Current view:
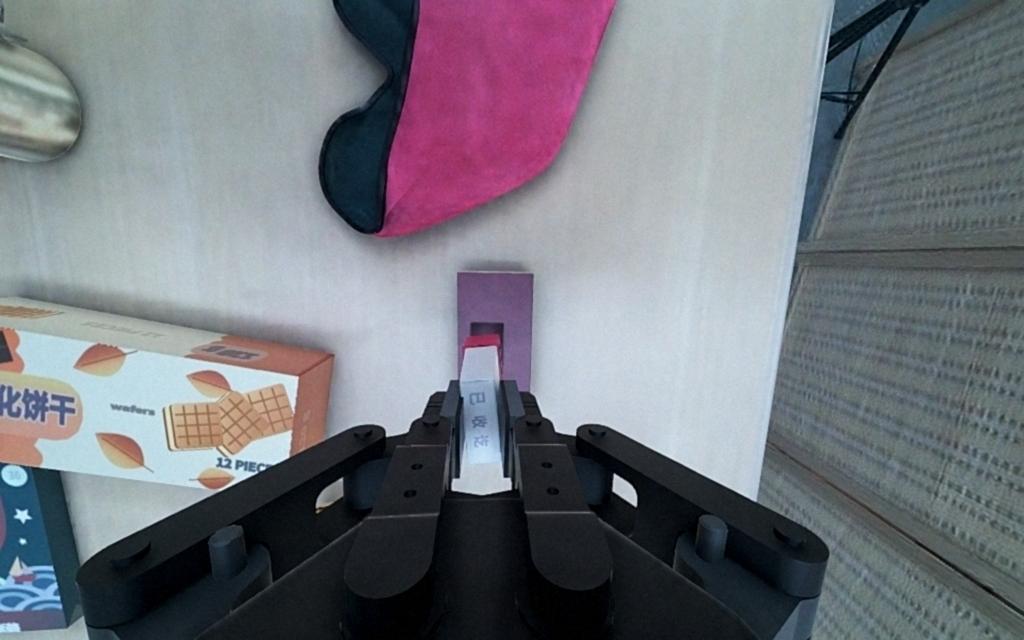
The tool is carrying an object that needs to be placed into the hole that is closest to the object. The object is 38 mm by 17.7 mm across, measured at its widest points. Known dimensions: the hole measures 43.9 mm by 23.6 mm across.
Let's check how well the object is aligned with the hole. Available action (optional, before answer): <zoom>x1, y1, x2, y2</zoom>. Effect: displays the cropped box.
<zoom>370, 260, 560, 450</zoom>
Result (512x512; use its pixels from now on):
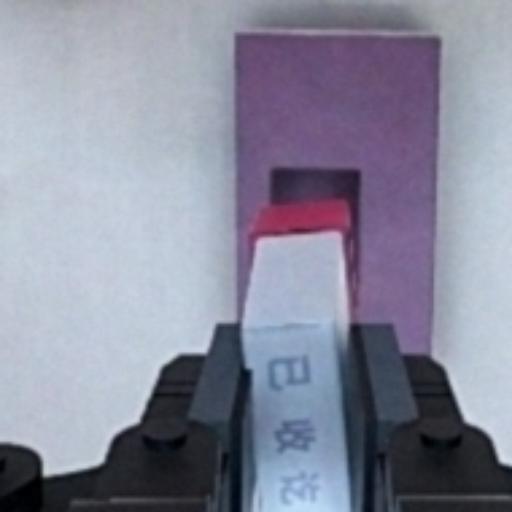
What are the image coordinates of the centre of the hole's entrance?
[314, 251]
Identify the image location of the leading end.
[311, 296]
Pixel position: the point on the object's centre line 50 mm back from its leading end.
[302, 395]
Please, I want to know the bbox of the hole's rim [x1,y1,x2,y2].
[268, 167, 361, 332]
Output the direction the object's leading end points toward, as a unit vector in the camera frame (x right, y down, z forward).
[-0.04, -0.17, 0.99]
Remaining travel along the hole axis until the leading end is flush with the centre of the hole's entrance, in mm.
Hard to tell from nearly end-on: about 43 to 70 mm. A side view would help.
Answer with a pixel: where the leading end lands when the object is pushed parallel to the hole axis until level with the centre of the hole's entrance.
[314, 224]
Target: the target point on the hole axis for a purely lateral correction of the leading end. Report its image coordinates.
[311, 330]
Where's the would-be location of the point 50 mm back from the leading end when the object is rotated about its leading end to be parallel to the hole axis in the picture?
[306, 397]
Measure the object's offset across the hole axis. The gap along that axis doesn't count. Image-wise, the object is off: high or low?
High
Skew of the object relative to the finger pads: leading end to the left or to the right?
Right
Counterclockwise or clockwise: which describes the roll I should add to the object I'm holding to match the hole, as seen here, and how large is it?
Clockwise, 6°.
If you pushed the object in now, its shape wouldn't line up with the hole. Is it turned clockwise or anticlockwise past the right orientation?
It's turned anticlockwise past it.
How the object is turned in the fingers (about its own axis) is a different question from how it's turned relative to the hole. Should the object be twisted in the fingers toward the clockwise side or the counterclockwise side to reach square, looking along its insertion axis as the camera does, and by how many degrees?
the clockwise side, 6 degrees
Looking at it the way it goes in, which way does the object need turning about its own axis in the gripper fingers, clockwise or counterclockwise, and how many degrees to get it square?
6° clockwise
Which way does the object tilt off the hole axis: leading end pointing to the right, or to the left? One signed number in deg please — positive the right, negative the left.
1
